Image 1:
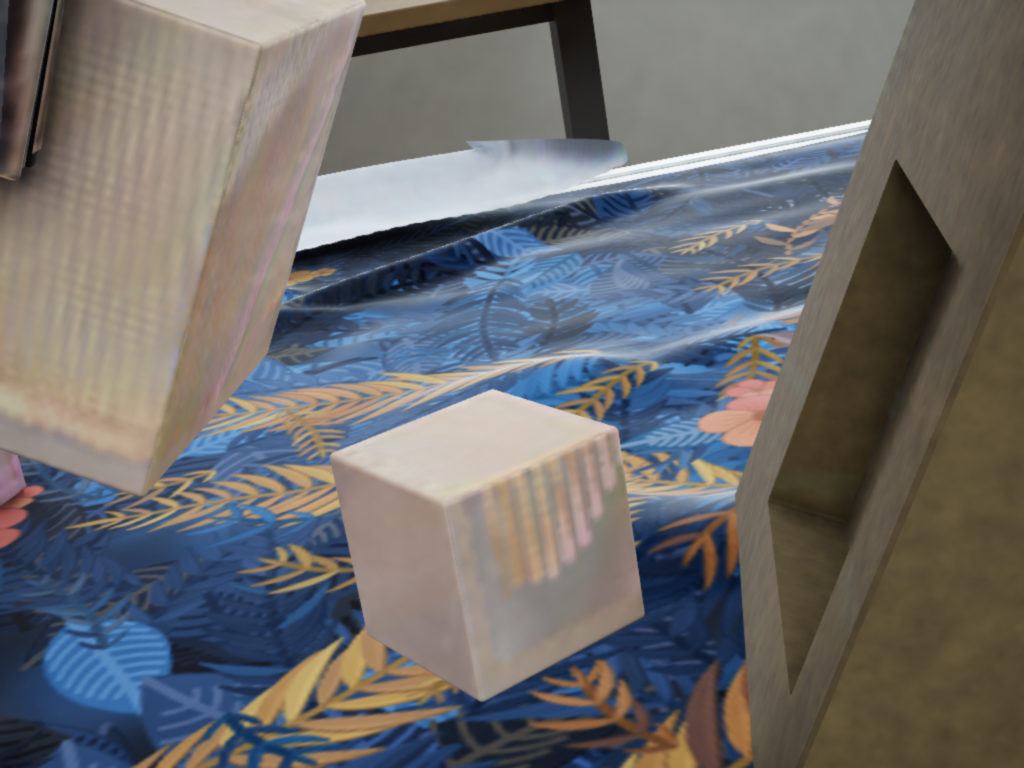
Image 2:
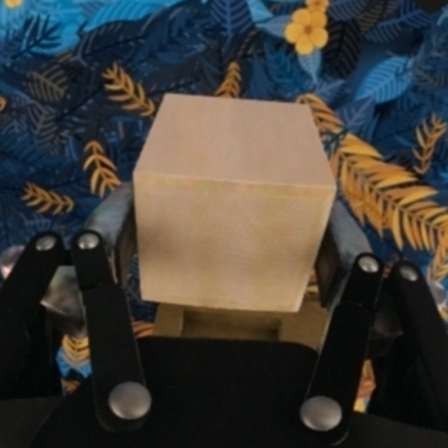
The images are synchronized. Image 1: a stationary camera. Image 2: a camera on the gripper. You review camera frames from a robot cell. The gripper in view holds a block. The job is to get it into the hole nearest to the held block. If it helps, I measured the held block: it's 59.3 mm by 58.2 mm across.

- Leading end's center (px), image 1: [265, 228]
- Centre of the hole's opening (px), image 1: [847, 405]
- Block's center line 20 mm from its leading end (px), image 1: [125, 180]
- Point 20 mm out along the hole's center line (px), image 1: [711, 365]
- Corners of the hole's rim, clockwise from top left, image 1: [895, 158], [962, 267], [790, 697], [767, 500]
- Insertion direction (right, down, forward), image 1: [0.96, 0.29, -0.01]
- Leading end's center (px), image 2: [223, 254]
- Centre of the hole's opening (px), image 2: [229, 354]
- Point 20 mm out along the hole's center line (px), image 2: [233, 335]
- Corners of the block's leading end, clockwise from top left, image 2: [164, 206], [286, 216], [298, 312], [141, 300]
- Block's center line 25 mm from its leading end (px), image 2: [228, 210]
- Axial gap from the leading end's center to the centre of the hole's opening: 84.2 mm
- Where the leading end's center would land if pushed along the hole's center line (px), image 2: [211, 357]
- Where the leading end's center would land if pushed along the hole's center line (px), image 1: [864, 407]

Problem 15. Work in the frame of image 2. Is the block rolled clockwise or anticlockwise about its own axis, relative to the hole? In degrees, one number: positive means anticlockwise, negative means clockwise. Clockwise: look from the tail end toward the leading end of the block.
1

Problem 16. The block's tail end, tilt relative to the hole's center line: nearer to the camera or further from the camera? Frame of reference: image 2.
Nearer

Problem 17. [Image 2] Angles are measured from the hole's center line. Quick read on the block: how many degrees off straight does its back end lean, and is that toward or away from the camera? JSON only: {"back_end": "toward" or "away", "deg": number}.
{"back_end": "toward", "deg": 2}

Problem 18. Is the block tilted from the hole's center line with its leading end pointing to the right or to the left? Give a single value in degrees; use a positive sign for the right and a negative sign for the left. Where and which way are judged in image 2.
-1

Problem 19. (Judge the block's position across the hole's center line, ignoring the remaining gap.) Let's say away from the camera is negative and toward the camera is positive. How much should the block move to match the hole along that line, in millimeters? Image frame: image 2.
-4.2 mm

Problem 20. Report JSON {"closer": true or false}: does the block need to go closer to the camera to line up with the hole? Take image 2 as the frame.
{"closer": false}
